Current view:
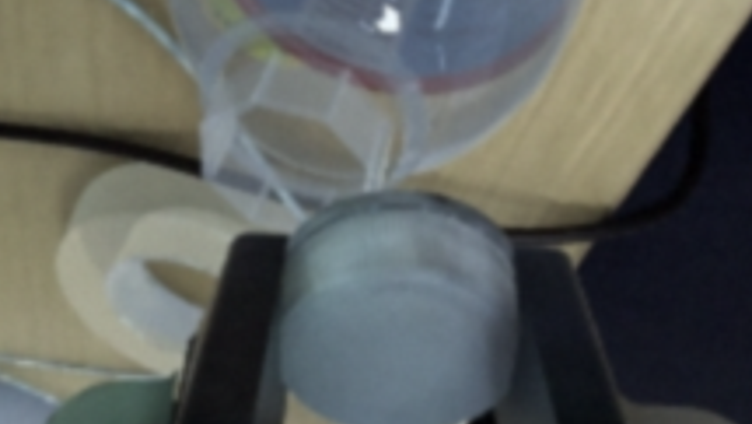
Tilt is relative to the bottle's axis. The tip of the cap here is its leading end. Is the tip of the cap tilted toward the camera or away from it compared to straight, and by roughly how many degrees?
Away from the camera, 10°
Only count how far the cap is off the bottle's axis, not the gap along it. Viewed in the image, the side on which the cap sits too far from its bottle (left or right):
Right
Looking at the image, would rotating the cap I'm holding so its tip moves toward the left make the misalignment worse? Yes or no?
Yes
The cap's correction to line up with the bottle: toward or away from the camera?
Toward
